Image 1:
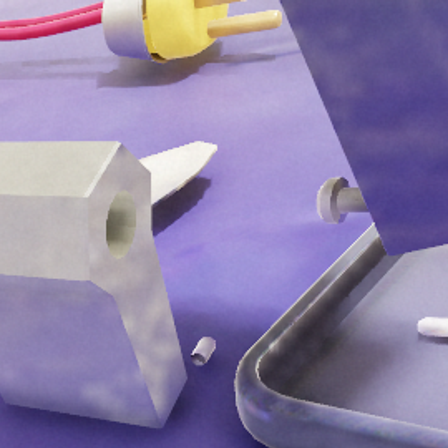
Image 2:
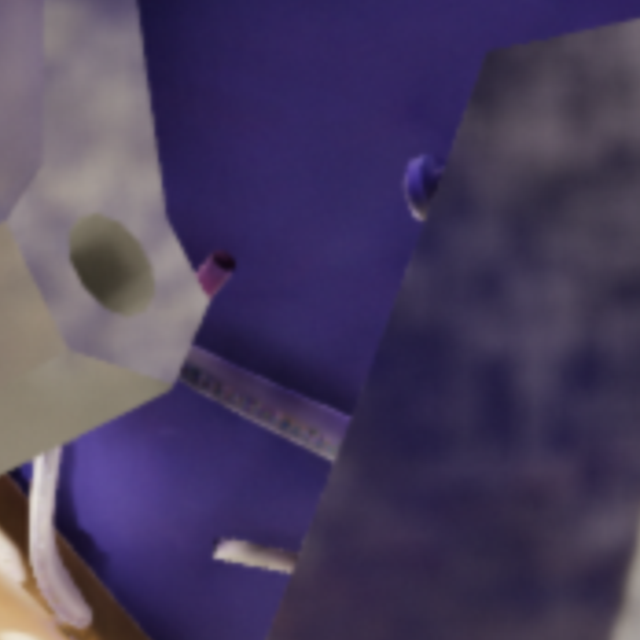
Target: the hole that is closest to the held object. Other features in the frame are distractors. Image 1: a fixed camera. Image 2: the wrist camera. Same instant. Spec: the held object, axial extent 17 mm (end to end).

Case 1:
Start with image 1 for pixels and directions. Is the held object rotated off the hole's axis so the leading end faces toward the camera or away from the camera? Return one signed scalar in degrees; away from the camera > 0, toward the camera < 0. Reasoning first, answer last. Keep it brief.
If it were straight, the held object would be seen about 74° from end-on
It's seen about 64° from end-on
Its tail end leans 74 - 64 = 10° toward the camera, so its leading end points away from the camera
Answer: 10

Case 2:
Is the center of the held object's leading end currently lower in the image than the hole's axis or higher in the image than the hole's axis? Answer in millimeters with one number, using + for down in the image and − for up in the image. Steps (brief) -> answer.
Leading end at (323, 201), hole at (121, 224)
Gap along the axis ≈ 28.3 mm
Pushed straight in, it lands at (100, 195)
Its miss has a component of 29.0 px up in the image
Scale that way ≈ 7.76 px/mm
Offset = 29.0 / 7.76 = 3.7 mm
Answer: -3.7

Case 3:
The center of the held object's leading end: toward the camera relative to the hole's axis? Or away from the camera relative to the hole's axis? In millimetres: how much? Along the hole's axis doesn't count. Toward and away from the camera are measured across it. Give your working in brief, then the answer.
Image 1: leading end at (323, 201), hole at (121, 224)
Image 2: leading end at (418, 196), hole at (112, 264)
Let g be the gap along the axis, d the offset away from image 1's camera, and s the offset downward in image 1
s ≈ -3.7 mm
In image 1 it looks 22.4 mm out along the axis: 0.9 g + 0.44 d + 0.01 s = 22.4
In image 2 it looks 7.2 mm across the axis (down is positive): -0.99 d - 0.14 s = 7.2
Solving: g = 28.2 mm, d = -6.7 mm
Answer: toward, 6.7 mm
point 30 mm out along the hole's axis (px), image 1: (351, 235)
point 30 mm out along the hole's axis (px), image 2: (393, 88)
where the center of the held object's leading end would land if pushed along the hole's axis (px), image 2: (144, 352)
